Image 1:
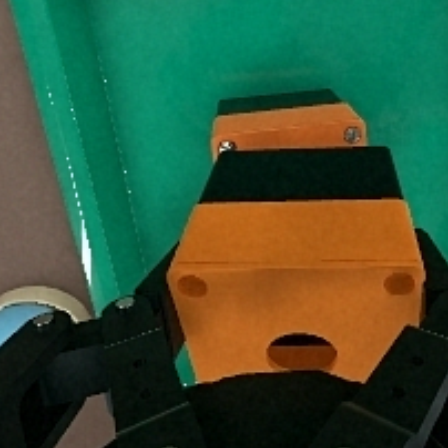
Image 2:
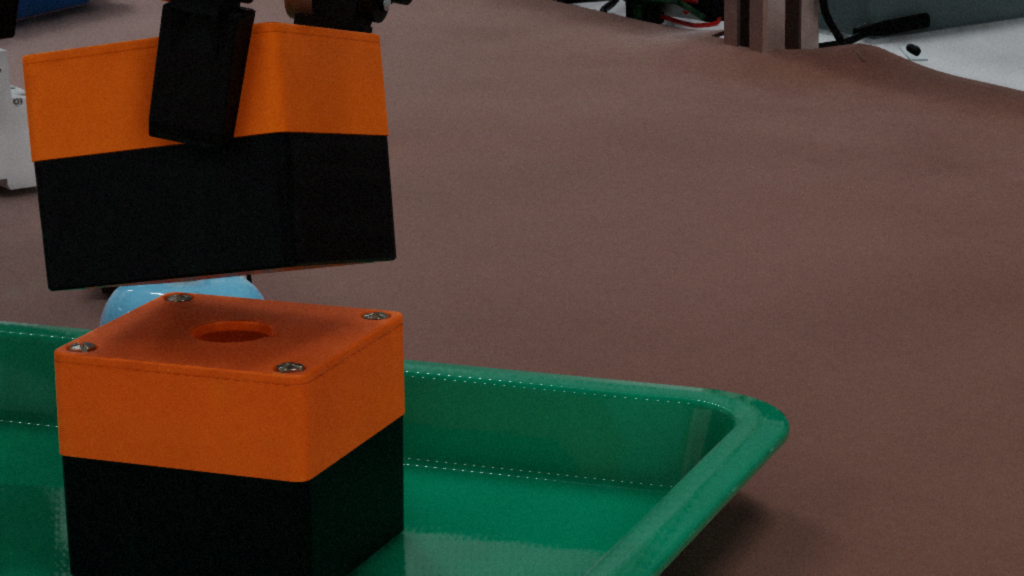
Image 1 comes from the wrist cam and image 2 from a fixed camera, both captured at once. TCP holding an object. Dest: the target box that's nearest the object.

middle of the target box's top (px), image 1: (296, 203)
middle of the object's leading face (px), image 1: (308, 220)
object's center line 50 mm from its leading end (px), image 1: (303, 317)
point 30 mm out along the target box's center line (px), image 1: (306, 238)
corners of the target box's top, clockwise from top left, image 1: (209, 136), (366, 118), (369, 261), (230, 282)
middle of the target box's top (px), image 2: (231, 331)
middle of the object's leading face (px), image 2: (226, 275)
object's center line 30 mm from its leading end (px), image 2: (216, 168)
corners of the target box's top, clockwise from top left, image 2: (47, 351), (168, 289), (408, 311), (303, 377)
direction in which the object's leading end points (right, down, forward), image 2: [0.09, 1.00, 0.00]
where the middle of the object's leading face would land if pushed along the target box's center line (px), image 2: (228, 333)
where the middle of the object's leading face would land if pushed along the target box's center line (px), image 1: (302, 202)

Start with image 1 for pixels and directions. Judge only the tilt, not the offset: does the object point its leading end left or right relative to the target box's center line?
right

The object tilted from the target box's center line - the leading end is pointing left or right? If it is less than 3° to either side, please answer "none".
right

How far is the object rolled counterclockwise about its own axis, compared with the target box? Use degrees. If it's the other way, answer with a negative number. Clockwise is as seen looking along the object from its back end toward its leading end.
0

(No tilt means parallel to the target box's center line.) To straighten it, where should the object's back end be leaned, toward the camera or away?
It should be leaned toward the camera.

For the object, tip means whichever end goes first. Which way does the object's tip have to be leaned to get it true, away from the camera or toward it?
Away

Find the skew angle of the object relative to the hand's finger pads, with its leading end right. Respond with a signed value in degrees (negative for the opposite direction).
0
